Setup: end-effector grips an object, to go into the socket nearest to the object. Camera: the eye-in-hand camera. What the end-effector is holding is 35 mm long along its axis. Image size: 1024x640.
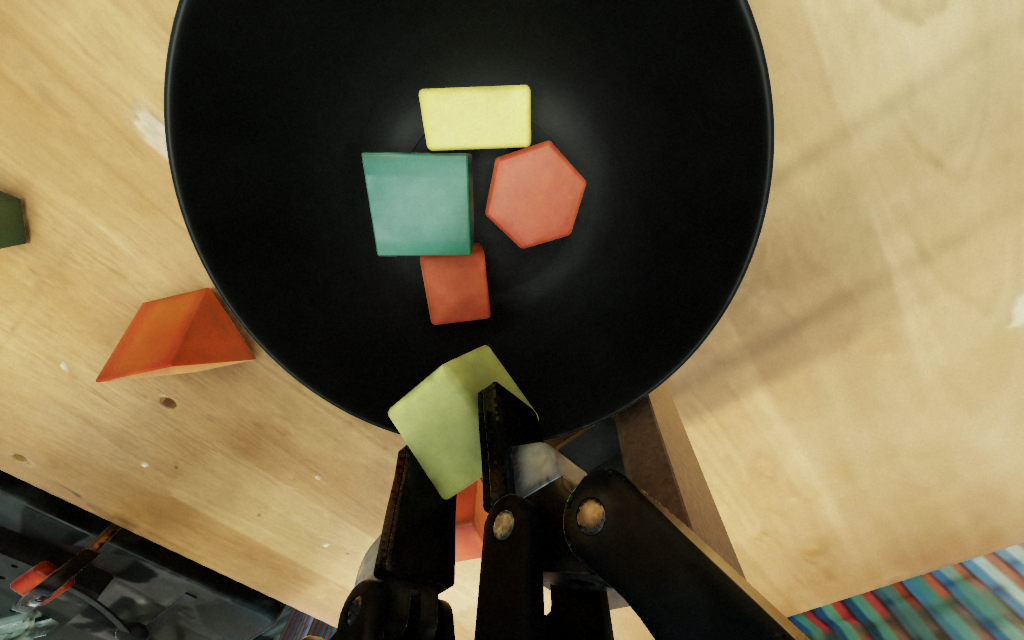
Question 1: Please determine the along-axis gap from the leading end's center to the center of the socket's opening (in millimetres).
35.3

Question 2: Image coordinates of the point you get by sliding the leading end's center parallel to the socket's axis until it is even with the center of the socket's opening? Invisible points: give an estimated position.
(560, 507)

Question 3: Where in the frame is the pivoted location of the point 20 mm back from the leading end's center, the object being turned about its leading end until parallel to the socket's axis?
(454, 425)

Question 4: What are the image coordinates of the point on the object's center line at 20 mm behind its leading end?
(462, 409)

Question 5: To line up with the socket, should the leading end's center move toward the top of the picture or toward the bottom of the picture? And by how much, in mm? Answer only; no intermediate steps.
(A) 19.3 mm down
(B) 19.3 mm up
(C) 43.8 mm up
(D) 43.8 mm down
B

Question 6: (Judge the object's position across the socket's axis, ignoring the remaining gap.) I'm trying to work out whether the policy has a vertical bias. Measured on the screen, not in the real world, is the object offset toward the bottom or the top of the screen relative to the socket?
Bottom

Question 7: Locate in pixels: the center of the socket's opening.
(587, 462)

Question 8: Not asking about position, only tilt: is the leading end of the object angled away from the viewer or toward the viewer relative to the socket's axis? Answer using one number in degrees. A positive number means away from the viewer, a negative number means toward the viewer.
-25

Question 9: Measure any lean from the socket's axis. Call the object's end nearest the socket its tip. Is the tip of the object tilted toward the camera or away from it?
toward

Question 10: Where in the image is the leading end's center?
(496, 457)

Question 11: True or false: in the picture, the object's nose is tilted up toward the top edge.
False
